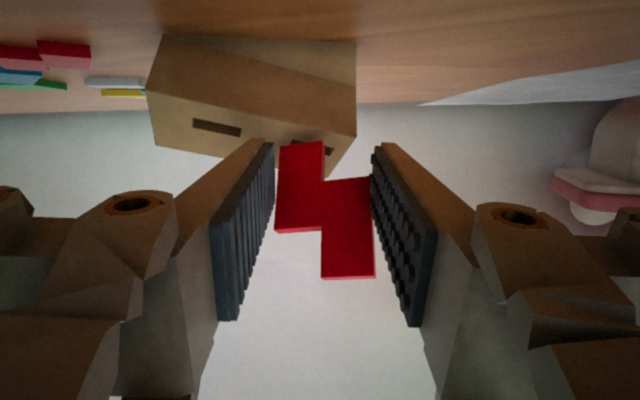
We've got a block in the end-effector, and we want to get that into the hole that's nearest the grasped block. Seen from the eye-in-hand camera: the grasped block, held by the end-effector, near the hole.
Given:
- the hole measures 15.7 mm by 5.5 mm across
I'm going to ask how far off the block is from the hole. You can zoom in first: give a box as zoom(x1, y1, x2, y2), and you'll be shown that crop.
zoom(200, 90, 410, 300)
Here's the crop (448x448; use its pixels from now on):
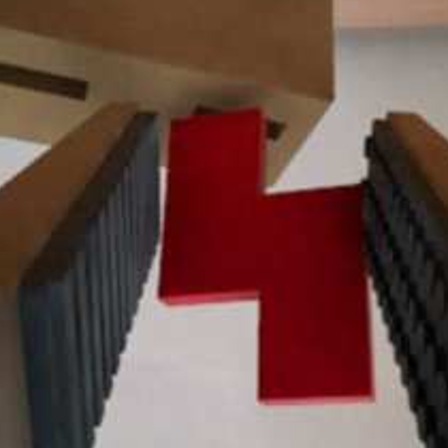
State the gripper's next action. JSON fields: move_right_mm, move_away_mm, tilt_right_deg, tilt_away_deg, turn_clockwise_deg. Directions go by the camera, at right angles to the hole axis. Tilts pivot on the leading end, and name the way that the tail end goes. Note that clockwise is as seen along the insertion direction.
{"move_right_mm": 3.2, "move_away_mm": 5.8, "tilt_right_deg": -1, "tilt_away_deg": -2, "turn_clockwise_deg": 33}
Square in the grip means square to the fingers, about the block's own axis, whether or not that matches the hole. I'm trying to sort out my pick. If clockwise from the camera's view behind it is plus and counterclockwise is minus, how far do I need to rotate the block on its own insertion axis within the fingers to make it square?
17°
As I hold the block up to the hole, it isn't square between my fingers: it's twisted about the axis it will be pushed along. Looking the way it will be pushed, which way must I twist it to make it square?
Clockwise
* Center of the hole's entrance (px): (238, 123)
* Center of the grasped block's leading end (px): (218, 120)
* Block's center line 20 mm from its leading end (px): (213, 236)
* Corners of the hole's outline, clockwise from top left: (197, 104), (288, 124), (277, 141), (189, 122)
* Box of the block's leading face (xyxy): [170, 106, 267, 134]
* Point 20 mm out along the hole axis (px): (233, 230)
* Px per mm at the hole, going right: 6.0
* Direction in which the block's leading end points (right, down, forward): [0.02, -0.91, 0.41]
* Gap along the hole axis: 4 mm
